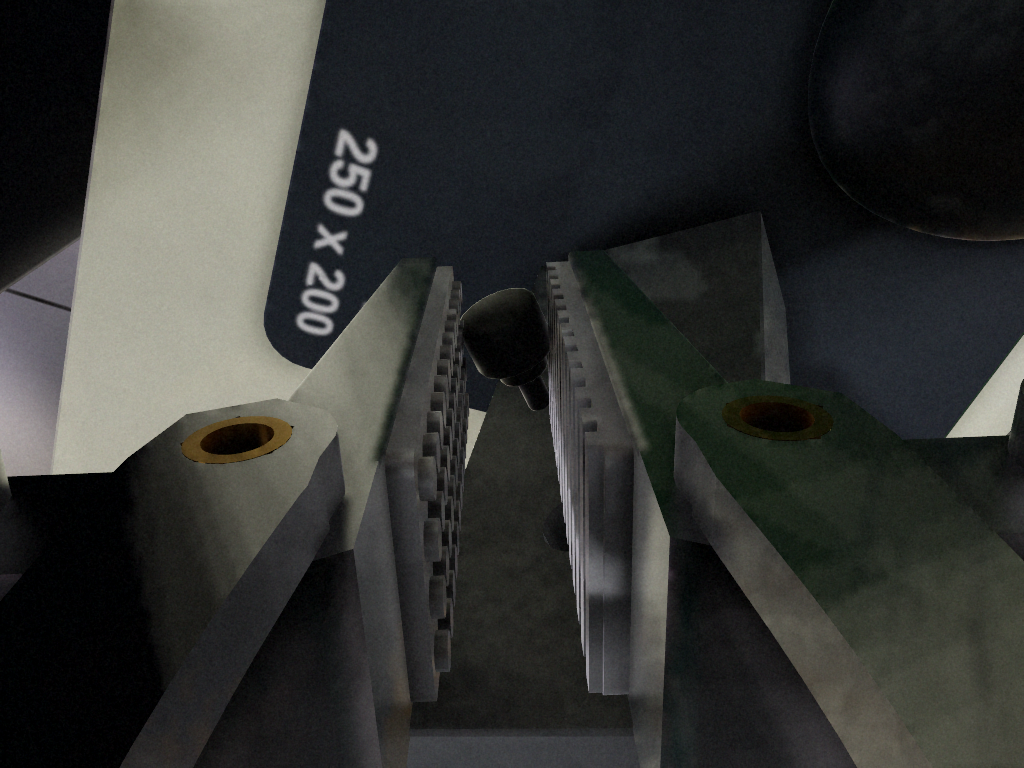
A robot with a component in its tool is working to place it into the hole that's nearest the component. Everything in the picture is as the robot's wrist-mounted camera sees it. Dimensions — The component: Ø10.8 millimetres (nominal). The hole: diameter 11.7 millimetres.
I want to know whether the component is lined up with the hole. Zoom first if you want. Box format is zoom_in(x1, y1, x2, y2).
zoom_in(300, 210, 740, 650)
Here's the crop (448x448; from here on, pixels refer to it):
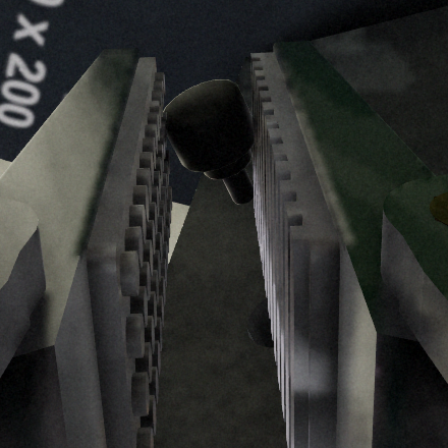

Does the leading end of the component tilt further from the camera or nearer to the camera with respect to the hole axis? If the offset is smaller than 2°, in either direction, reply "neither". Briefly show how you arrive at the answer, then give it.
If it were straight, the component would be seen about 57° from end-on
It's seen about 56° from end-on
Its back end leans 57 - 56 = 1° nearer to the camera, so its leading end points further from the camera
So: neither

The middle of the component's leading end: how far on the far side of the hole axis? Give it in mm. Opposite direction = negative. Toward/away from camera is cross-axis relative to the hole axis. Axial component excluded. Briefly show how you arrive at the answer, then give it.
Leading end at (245, 197), hole at (282, 317)
Gap along the axis ≈ 24.9 mm
Pushed straight in, it lands at (305, 321)
Its miss has a component of 13.2 px nearer to the camera
Scale that way ≈ 4.48 px/mm
Offset = 13.2 / 4.48 = 2.9 mm
So: -2.9
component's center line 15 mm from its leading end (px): (201, 109)
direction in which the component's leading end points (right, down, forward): [0.39, 0.76, 0.53]
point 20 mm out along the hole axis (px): (235, 222)
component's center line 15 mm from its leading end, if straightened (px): (202, 108)
